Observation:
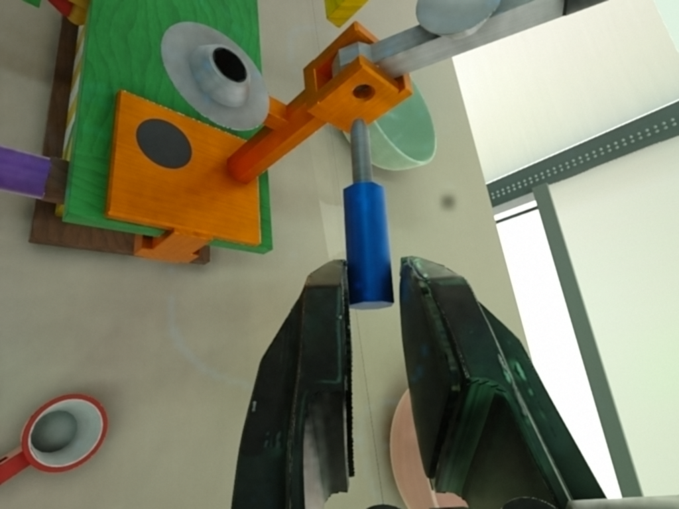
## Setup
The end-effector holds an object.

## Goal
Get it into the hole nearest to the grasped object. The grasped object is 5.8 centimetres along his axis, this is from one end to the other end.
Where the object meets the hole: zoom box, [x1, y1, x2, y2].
[270, 60, 460, 250]
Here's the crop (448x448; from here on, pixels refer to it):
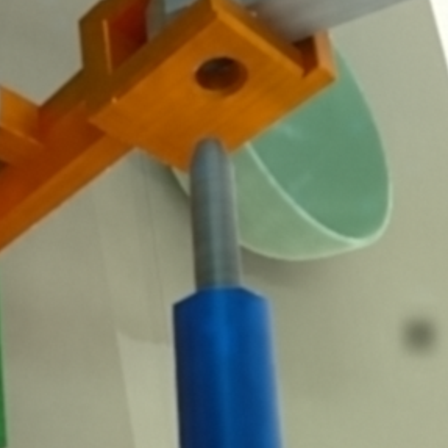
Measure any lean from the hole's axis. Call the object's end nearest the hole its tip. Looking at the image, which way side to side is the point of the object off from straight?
Right
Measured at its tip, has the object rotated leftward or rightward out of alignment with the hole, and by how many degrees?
Rightward, 3°
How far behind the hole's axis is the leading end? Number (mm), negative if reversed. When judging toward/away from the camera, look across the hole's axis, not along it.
-1.7
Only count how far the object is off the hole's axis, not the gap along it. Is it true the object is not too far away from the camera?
Yes
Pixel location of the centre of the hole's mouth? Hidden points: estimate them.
(218, 77)
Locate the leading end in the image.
(208, 144)
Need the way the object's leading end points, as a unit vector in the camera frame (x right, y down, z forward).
[-0.04, -0.95, 0.31]
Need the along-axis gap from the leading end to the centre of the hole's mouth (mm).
11.6 mm
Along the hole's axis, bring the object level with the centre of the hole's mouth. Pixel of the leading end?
(199, 72)
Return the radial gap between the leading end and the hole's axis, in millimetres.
3.0 mm
